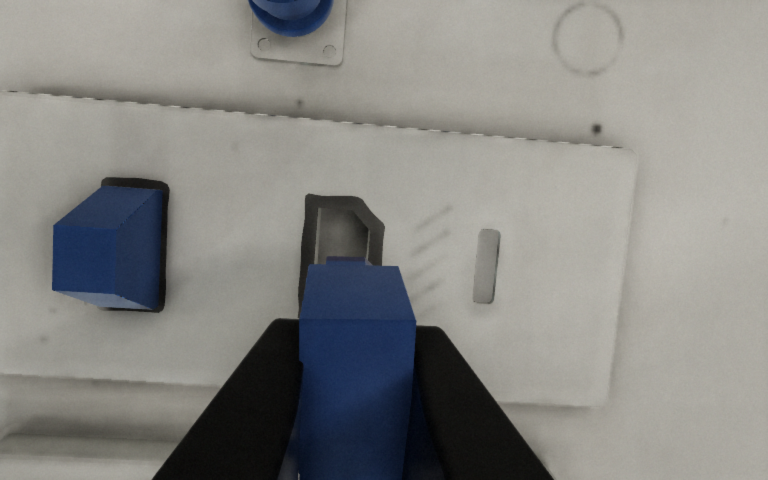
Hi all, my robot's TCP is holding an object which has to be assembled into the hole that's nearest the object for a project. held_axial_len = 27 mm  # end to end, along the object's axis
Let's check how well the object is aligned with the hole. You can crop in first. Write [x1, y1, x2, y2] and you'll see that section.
[210, 110, 580, 480]
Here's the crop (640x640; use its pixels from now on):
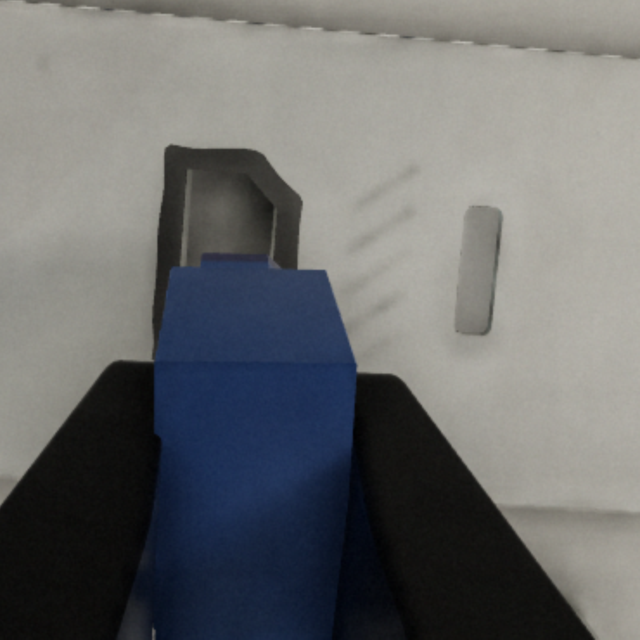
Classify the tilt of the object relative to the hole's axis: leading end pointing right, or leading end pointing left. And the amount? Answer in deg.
1° left
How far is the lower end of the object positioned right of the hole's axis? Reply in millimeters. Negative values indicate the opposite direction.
+1.8
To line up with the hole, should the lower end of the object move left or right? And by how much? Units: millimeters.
1.8 mm left
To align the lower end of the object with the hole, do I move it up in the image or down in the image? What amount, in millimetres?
5.6 mm up
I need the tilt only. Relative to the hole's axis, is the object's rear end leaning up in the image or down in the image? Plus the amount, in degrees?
11° down
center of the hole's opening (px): (227, 258)
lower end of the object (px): (243, 341)
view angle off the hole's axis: 8°
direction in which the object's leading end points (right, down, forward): [-0.08, -0.28, 0.96]
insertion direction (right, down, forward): [-0.06, -0.09, 0.99]
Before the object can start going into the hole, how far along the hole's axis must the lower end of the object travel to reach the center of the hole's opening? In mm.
Unclear when looking along the axis: probably 9 to 20 mm. A side view would help.
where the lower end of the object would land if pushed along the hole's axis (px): (243, 310)
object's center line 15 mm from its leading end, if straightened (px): (242, 387)
